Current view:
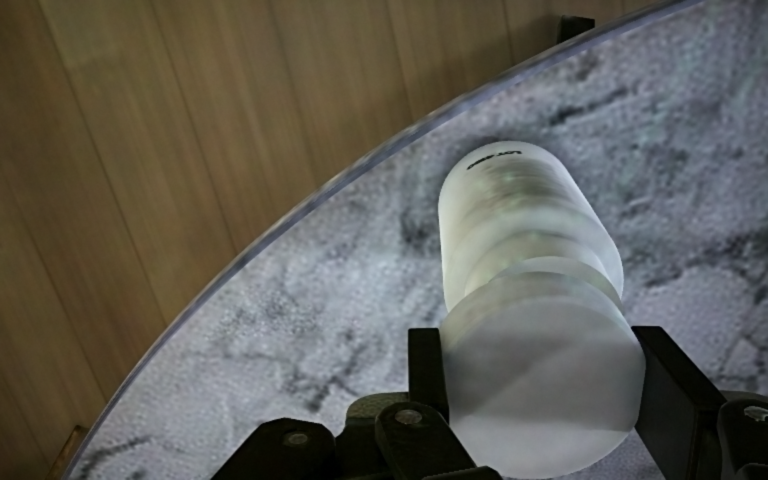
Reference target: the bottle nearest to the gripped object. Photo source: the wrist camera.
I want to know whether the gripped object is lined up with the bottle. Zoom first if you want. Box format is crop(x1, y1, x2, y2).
crop(360, 70, 760, 470)
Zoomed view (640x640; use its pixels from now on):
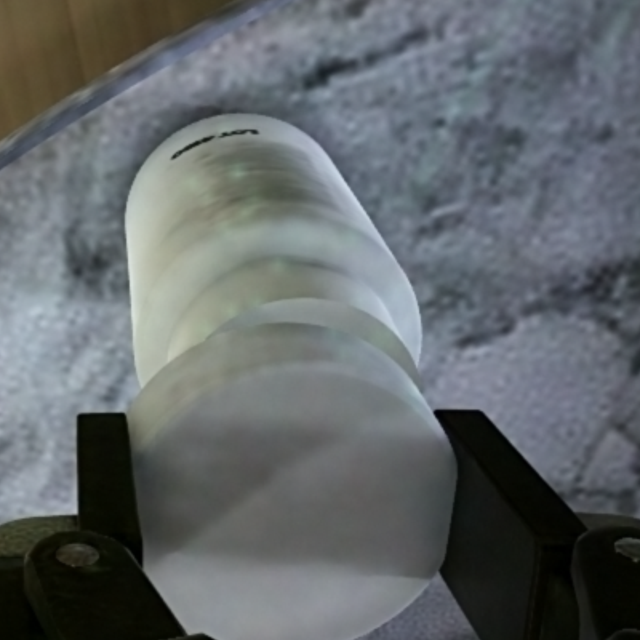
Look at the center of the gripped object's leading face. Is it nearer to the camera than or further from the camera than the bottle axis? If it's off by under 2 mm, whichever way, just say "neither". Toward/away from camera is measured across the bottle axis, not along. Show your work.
Leading end at [271, 468], bottle at [296, 410]
Gap along the axis ≈ 23.2 mm
Pushed straight on, it lands at [251, 391]
Its miss has a component of 29.9 px nearer to the camera
Scale that way ≈ 5.32 px/mm
Offset = 29.9 / 5.32 = 5.6 mm
Final answer: Nearer
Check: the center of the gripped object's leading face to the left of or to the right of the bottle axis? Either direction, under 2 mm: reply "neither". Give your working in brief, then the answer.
Leading end at [271, 468], bottle at [296, 410]
Gap along the axis ≈ 23.2 mm
Pushed straight on, it lands at [251, 391]
Its miss has a component of 37.6 px to the left
Scale that way ≈ 6.16 px/mm
Offset = 37.6 / 6.16 = 6.1 mm
Final answer: Left
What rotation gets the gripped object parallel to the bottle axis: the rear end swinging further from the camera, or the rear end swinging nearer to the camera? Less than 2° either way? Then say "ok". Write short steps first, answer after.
If it were straight, the gripped object would be seen about 33° from end-on
It's seen about 33° from end-on
Its rear end leans 33 - 33 = 0°
Final answer: ok
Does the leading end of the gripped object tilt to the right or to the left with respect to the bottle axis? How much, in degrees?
3° left
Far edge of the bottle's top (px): [325, 510]
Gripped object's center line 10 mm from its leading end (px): [286, 506]
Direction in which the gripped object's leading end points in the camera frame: [0.00, -0.36, 0.93]
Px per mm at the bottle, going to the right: 6.2
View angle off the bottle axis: 31°
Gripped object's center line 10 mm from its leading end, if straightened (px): [282, 508]
